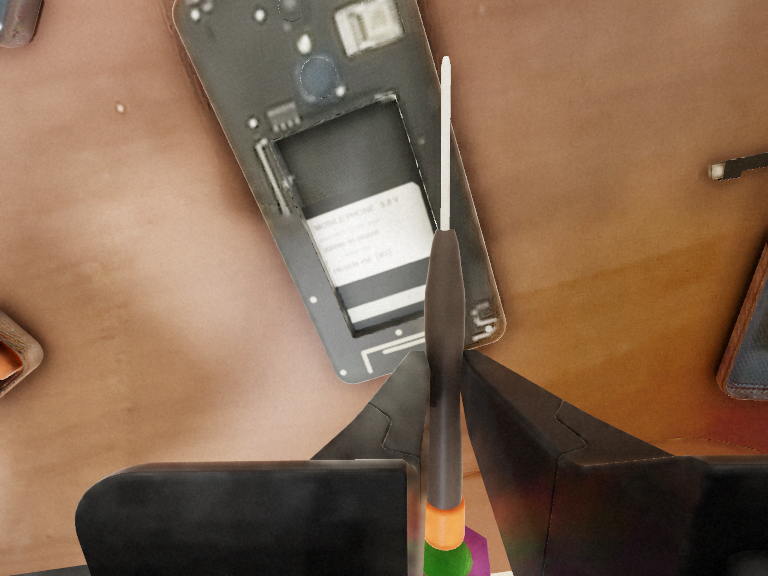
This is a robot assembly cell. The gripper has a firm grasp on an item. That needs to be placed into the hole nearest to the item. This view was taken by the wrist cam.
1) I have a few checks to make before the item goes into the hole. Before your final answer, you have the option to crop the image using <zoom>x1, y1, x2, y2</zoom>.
<zoom>310, 346, 540, 576</zoom>
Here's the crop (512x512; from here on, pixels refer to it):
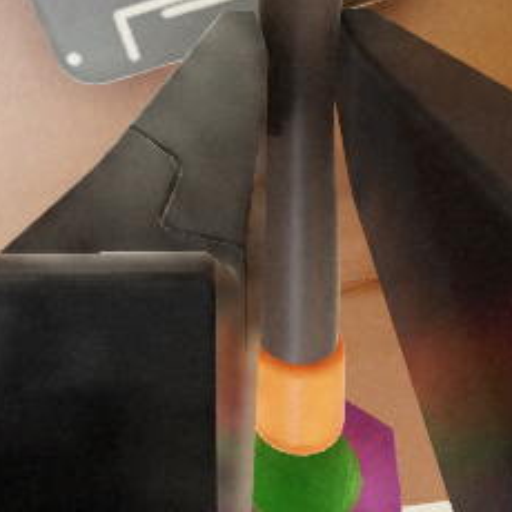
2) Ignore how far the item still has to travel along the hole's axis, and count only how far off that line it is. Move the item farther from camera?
No
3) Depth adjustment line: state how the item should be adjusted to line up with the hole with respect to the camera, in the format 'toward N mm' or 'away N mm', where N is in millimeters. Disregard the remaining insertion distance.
toward 4.1 mm
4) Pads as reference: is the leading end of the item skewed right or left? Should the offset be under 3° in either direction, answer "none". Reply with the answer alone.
none
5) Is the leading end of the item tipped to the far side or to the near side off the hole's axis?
near side
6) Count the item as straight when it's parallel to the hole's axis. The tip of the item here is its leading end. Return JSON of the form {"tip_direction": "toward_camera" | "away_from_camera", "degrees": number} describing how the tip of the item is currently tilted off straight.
{"tip_direction": "toward_camera", "degrees": 7.3}
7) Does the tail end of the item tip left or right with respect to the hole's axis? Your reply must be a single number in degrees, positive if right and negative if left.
-5.0
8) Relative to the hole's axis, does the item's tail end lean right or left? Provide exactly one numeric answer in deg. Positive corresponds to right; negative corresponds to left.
-5.0
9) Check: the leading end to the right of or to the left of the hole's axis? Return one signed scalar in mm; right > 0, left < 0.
-0.5
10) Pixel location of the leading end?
(296, 422)
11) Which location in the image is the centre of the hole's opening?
(295, 466)
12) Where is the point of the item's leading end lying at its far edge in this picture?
(301, 388)
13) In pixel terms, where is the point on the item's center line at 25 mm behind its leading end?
(297, 243)
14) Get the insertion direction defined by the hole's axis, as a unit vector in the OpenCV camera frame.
[-0.03, 0.94, 0.34]
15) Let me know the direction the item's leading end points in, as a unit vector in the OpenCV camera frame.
[0.03, 0.98, 0.20]
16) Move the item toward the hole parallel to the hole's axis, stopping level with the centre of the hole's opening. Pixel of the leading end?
(295, 435)
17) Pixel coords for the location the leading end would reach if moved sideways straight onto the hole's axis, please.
(297, 453)
